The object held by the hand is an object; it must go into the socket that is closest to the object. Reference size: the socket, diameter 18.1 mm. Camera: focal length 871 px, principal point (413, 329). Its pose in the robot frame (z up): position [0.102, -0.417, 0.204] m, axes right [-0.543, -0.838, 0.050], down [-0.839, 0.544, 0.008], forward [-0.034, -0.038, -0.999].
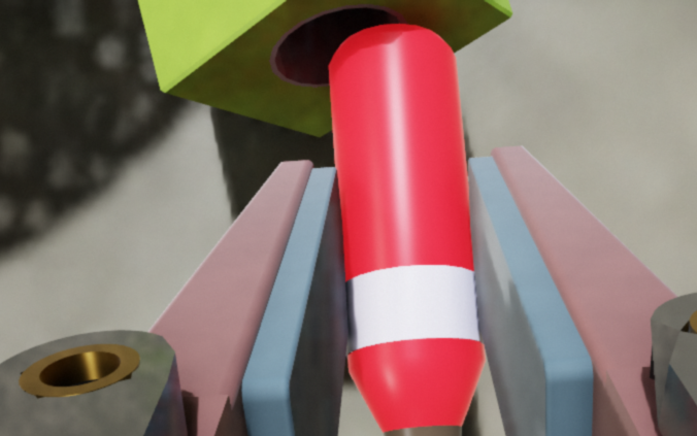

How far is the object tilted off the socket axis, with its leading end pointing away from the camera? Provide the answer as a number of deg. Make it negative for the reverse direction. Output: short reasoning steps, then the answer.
If it were straight, the object would be seen about 62° from end-on
It's seen about 61° from end-on
Its rear end leans 62 - 61 = 1° towards the camera, so its leading end points away from the camera
Answer: +1
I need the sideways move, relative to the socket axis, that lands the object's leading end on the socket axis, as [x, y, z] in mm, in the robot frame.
[2.0, 6.3, 0.2]
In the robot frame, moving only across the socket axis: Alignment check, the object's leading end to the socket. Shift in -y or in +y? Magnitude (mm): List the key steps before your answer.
Move right ≈ -6.6 mm, along [-0.27, -0.96, 0.09]
Move away from the camera ≈ -0.7 mm, along [-0.23, -0.02, -0.97]
y: -6.6 × -0.96 + -0.7 × -0.02 = 6.4 mm
Answer: +y, 6.4 mm
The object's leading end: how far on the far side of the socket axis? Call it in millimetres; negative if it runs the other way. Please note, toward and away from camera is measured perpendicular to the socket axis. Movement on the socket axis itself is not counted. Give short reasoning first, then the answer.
Leading end at (391, 53), socket at (340, 48)
Gap along the axis ≈ 2.6 mm
Pushed straight in, it lands at (386, 36)
Its miss has a component of 2.8 px away from the camera
Scale that way ≈ 3.75 px/mm
Offset = 2.8 / 3.75 = 0.7 mm
Answer: +0.7
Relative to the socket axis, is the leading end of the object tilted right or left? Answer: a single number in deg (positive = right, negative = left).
+12
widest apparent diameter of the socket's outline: 132 px
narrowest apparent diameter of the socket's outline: 68 px
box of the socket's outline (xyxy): [275, 8, 403, 84]
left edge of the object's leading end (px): (330, 61)
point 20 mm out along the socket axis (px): (379, 180)
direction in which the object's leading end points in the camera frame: [-0.08, -0.98, 0.20]
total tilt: 12°
